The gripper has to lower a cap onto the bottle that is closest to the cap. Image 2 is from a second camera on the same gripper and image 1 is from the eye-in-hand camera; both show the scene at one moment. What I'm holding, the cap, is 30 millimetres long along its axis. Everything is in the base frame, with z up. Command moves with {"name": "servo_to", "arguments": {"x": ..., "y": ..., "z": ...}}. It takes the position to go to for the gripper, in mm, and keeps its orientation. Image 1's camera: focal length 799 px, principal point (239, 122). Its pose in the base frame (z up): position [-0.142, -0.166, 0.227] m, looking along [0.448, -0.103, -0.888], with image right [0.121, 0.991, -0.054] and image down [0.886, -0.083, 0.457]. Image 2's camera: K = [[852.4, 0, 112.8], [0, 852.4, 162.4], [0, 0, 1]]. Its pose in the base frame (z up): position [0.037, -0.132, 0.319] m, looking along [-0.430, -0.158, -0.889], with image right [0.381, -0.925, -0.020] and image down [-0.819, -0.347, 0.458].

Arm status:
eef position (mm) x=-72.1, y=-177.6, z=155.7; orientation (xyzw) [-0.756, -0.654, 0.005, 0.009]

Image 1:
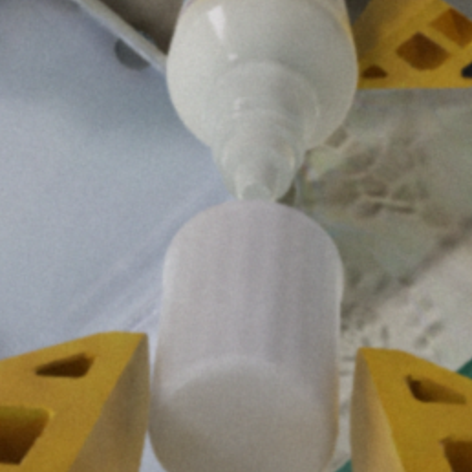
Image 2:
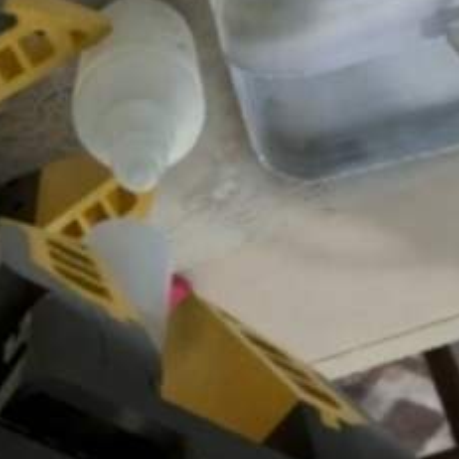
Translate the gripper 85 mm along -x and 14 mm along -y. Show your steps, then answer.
Now at x=-72.1, y=-177.6, z=155.7
Move by x=-85.0, y=-14.0, z=0.0
x: -72.1 - 85.0 = -157.1
y: -177.6 - 14.0 = -191.6
z: 155.7 + 0.0 = 155.7
Answer: {"name": "servo_to", "arguments": {"x": -157.1, "y": -191.6, "z": 155.7}}
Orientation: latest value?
[-0.756, -0.654, 0.005, 0.009]
